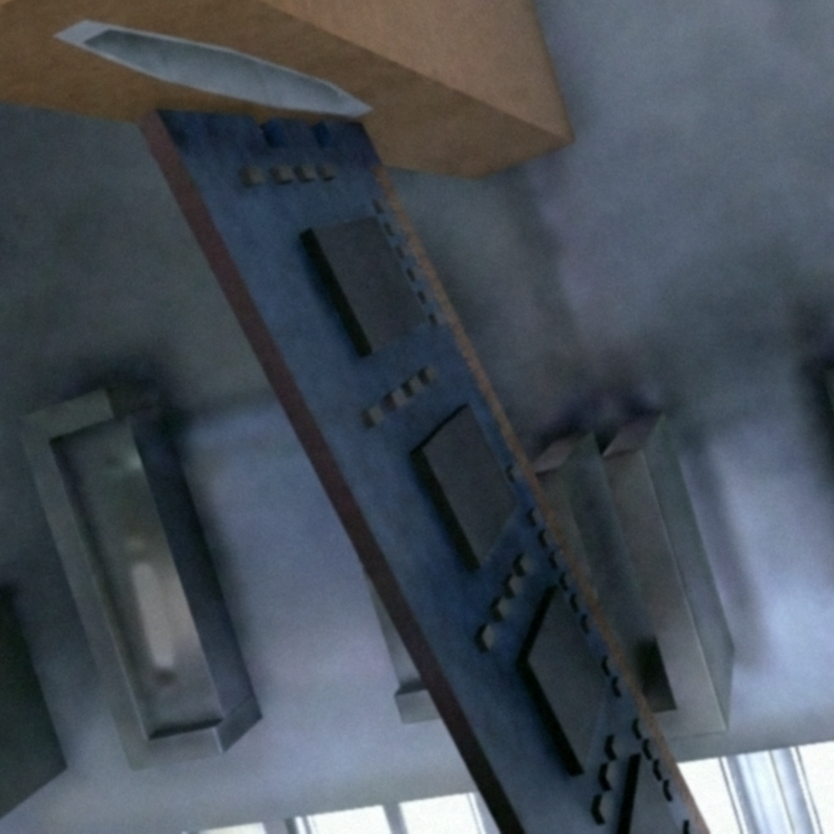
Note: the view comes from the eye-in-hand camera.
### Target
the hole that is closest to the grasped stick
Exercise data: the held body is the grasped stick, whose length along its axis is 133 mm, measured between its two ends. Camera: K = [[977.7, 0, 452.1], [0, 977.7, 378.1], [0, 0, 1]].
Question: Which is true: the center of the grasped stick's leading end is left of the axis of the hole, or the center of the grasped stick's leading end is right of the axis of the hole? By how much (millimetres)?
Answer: 0.2 mm right
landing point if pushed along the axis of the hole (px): [265, 97]
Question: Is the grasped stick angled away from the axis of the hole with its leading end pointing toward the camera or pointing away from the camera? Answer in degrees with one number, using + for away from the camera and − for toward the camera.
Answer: -1
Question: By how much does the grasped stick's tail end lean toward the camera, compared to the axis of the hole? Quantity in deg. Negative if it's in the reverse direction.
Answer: -1
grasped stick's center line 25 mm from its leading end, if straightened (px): [389, 480]
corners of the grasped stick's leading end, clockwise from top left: [135, 120], [154, 108], [362, 122], [348, 130]
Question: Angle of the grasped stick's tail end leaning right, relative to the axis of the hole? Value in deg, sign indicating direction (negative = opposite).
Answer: 9
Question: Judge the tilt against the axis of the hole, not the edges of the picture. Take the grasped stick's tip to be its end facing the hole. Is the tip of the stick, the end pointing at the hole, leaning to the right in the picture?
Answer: No
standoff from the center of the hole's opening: 1.7 mm
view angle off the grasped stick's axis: 77°
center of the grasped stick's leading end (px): [273, 121]
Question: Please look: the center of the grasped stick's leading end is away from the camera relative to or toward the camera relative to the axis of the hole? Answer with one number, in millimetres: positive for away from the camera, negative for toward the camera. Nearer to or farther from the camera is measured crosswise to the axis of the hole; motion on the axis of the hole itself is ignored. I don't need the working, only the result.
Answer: 3.8
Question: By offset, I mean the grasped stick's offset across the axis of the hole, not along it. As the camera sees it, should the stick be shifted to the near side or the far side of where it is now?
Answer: the near side
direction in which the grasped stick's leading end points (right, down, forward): [-0.44, -0.89, -0.08]
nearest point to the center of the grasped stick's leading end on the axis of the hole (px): [264, 107]
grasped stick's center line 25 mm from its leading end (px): [440, 457]
